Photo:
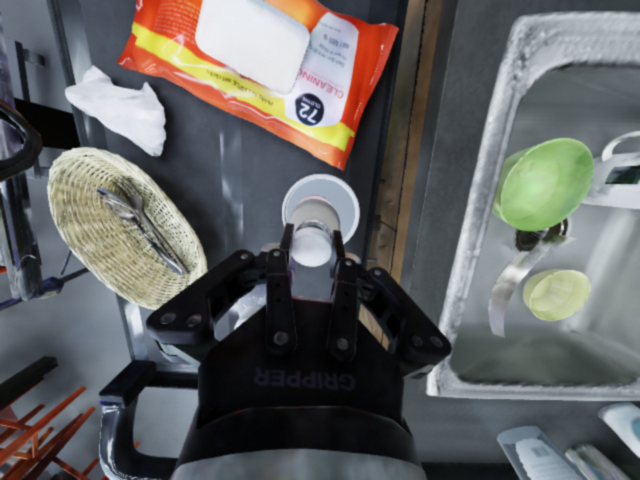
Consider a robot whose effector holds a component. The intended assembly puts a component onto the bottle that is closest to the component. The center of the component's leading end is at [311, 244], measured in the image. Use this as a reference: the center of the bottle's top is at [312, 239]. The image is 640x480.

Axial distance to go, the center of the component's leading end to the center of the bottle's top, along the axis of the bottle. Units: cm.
Hard to tell from this far: about 0.10 to 2.00 cm. A closer look would settle it.
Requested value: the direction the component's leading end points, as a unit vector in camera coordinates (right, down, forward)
[0.05, -0.64, 0.77]
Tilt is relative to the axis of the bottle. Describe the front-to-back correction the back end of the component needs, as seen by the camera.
Leaning toward the camera
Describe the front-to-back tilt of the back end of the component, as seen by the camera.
Leaning away from the camera
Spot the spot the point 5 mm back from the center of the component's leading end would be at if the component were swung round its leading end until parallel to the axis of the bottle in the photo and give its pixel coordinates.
[311, 246]
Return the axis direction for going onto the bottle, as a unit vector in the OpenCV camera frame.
[0.00, -0.28, 0.96]
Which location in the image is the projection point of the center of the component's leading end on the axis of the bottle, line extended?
[312, 244]
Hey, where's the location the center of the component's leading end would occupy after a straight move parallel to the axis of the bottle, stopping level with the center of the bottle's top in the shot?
[312, 239]
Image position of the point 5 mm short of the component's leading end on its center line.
[311, 248]
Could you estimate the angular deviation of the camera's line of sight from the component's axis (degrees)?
41°
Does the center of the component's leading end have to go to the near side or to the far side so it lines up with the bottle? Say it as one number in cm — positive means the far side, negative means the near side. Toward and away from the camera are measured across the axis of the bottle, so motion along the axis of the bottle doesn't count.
0.02
